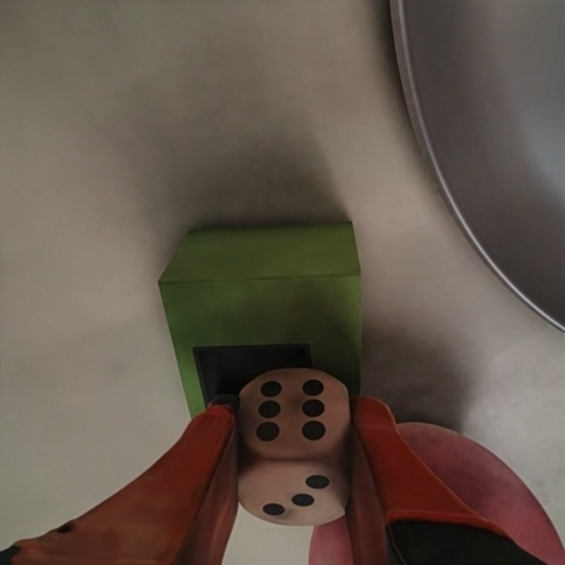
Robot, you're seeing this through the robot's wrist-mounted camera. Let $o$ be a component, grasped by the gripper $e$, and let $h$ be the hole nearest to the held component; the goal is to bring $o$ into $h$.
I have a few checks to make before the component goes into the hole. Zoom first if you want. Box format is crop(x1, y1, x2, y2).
crop(120, 270, 410, 560)
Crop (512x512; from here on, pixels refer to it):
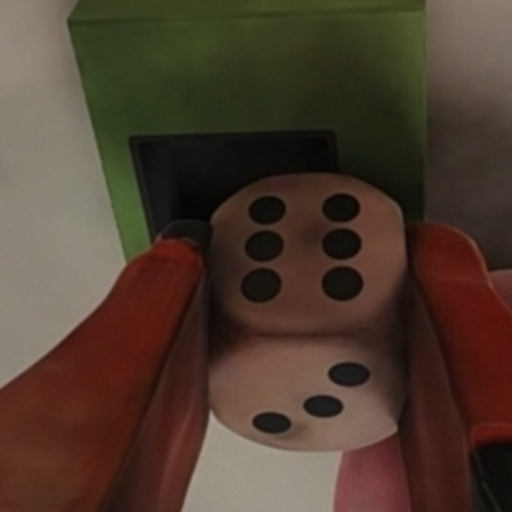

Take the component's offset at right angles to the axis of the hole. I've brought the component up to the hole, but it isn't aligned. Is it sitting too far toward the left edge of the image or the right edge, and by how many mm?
The right edge, 12 mm

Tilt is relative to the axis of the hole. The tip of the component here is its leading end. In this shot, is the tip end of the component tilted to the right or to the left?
It's tilted to the left.

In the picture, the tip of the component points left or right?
left

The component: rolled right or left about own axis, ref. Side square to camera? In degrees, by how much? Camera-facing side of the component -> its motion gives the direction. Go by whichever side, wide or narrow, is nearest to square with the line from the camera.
left, 5°

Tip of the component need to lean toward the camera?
No

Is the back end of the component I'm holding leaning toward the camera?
No.
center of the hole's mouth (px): [242, 215]
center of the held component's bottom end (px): [312, 234]
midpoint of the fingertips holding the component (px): [307, 276]
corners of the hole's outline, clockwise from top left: [136, 142], [328, 136], [339, 283], [167, 285]
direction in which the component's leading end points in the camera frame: [0.04, -0.58, 0.81]
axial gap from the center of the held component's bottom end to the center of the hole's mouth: 3 mm
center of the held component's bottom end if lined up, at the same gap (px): [240, 230]
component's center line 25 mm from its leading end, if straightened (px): [305, 369]
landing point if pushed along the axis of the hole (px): [313, 219]
